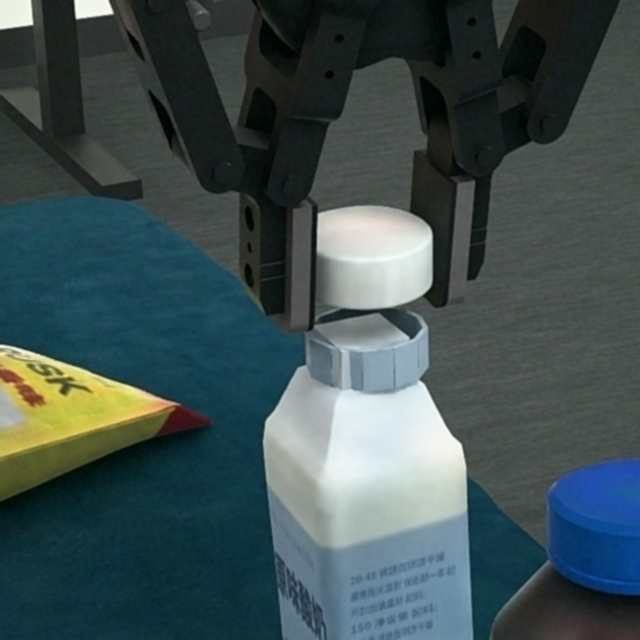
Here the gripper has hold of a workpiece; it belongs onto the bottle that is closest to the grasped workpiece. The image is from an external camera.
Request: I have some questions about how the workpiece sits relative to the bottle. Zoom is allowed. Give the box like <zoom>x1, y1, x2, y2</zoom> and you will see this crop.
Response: <zoom>250, 160, 470, 380</zoom>
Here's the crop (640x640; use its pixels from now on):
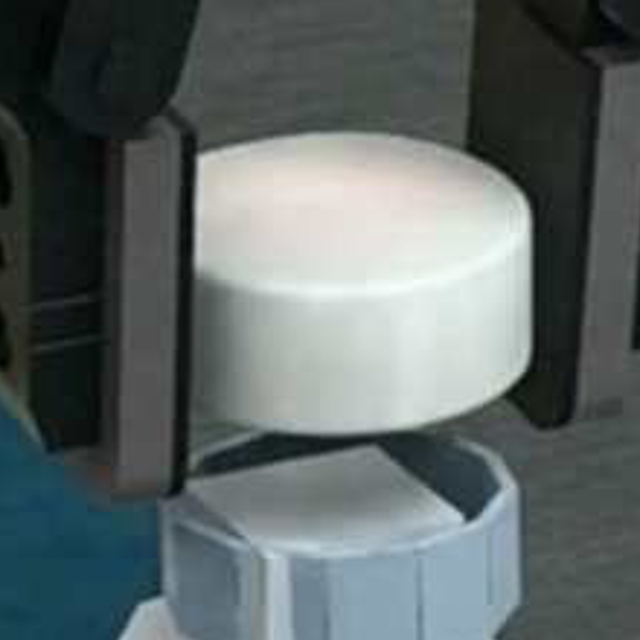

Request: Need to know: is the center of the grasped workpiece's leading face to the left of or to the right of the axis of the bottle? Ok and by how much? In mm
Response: 0.3 mm left

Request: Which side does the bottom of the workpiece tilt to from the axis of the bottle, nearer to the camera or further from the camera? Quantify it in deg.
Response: 3° further

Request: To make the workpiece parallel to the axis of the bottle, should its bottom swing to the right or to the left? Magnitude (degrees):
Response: 1° right

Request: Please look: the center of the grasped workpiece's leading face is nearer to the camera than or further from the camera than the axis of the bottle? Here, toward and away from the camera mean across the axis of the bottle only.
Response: further

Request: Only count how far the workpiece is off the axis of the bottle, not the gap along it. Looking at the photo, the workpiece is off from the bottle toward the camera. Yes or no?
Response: No
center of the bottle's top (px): [337, 488]
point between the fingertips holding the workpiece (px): [325, 364]
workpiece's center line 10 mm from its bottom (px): [329, 249]
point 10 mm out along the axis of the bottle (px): [334, 385]
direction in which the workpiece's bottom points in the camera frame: [0.01, 0.90, 0.43]

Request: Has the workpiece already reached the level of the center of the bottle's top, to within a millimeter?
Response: no
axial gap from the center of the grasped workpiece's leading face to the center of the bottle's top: 12.3 mm
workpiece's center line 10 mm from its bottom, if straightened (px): [326, 247]
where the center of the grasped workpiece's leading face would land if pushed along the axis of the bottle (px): [333, 479]
